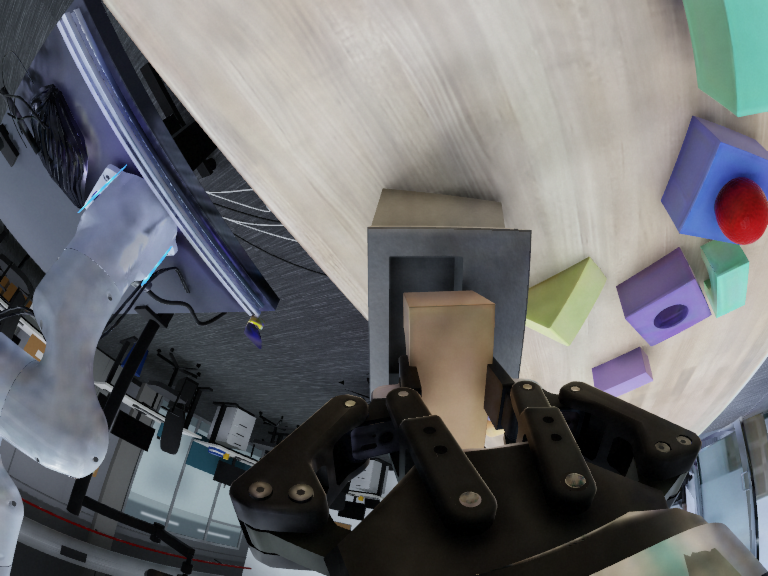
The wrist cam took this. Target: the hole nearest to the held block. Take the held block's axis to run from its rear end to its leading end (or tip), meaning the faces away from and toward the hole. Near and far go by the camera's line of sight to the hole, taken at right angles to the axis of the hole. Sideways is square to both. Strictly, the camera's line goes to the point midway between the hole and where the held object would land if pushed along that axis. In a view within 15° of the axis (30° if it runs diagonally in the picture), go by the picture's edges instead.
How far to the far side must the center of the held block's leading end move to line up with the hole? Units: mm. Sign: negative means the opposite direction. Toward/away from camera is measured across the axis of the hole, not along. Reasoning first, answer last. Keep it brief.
Leading end at (437, 358), hole at (424, 327)
Gap along the axis ≈ 4.5 mm
Pushed straight in, it lands at (436, 355)
Its miss has a component of 30.4 px to the far side
Scale that way ≈ 1.67 px/mm
Offset = 30.4 / 1.67 = 18.2 mm
So: -18.2
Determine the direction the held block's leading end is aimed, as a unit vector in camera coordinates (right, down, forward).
[-0.01, -0.15, 0.99]
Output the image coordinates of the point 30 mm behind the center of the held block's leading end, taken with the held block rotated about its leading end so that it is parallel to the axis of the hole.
(446, 382)
